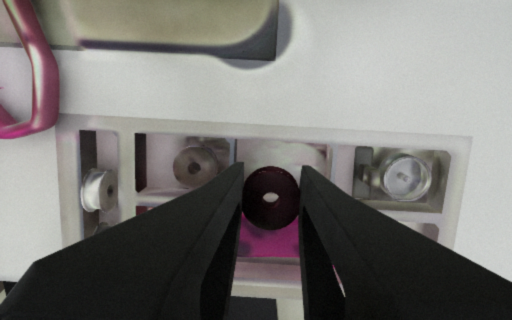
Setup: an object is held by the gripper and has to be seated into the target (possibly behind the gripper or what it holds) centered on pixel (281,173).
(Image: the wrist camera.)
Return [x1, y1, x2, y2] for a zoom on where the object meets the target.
[180, 60, 380, 260]
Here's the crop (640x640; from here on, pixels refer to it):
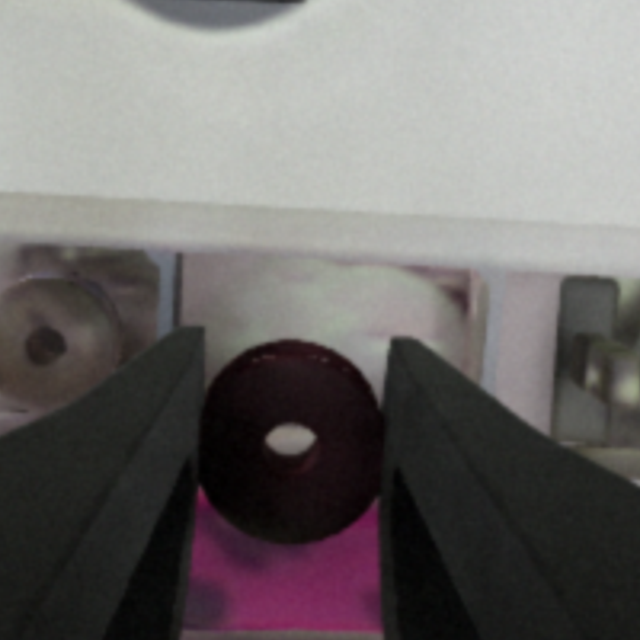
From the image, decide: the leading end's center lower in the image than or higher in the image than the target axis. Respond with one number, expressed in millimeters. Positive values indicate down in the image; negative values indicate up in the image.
0
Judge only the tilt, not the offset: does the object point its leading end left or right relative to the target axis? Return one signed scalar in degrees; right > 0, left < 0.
0
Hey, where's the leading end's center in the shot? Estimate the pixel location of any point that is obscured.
[289, 429]
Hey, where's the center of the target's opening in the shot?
[326, 362]
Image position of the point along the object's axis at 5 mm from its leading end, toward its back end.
[290, 441]
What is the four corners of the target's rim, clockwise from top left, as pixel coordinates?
[174, 250], [493, 268], [473, 470], [166, 451]
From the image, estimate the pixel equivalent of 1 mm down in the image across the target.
6.9
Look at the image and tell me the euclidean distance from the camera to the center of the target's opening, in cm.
15.1 cm
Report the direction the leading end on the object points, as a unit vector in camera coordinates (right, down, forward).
[0.03, -0.18, 0.98]
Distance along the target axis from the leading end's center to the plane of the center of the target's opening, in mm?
Hard to tell when looking along the axis: probably 19 to 35 mm. A side view would settle it.
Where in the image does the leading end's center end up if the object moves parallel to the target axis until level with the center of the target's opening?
[286, 364]
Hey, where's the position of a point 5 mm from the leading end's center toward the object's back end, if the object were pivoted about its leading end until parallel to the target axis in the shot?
[290, 442]
